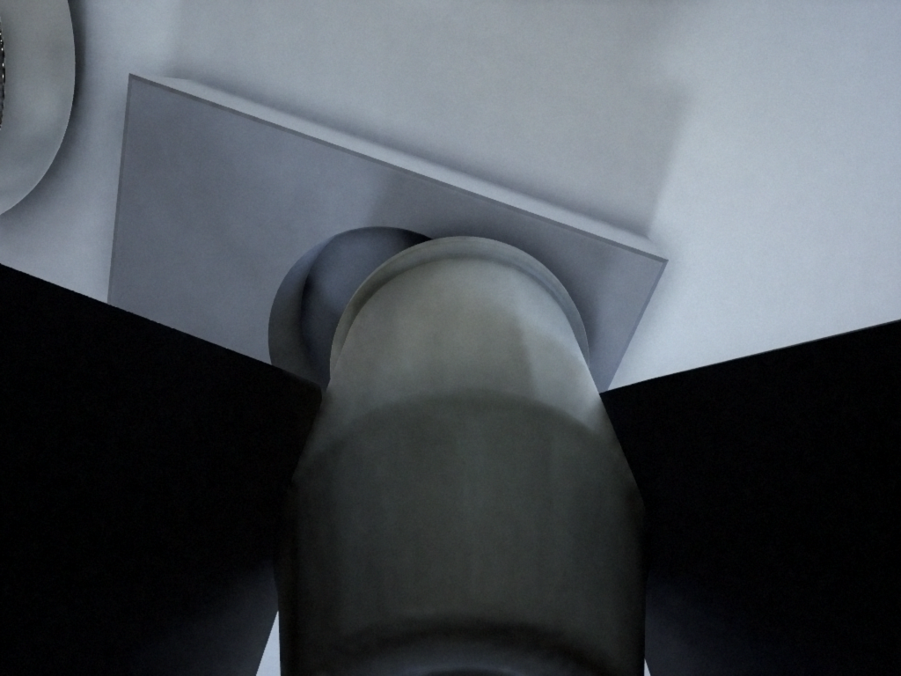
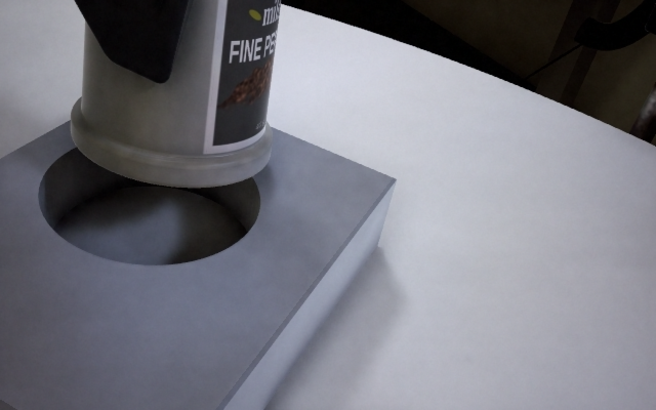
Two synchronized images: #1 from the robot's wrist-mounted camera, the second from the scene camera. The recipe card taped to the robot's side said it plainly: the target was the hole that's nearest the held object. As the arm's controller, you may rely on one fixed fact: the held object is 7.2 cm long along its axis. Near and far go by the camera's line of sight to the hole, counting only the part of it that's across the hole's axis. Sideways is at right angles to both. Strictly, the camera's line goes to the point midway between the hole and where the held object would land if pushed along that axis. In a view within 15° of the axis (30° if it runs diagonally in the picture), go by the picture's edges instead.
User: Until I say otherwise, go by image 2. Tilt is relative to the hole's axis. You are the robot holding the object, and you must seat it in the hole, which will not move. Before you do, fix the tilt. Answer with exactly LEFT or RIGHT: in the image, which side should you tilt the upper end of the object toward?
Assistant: LEFT
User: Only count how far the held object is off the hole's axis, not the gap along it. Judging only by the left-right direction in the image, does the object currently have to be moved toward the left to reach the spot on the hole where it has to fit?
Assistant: Yes
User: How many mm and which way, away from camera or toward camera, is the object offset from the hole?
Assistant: 14.4 mm away from the camera.
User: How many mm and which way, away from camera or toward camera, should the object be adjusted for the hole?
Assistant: 14.4 mm toward the camera.
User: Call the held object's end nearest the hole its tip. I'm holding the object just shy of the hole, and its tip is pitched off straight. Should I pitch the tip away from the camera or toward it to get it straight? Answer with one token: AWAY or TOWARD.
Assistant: AWAY
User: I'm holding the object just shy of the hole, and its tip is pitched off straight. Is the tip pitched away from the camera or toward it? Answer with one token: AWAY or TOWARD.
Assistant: TOWARD
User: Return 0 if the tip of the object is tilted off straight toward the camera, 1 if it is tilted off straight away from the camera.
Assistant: 0
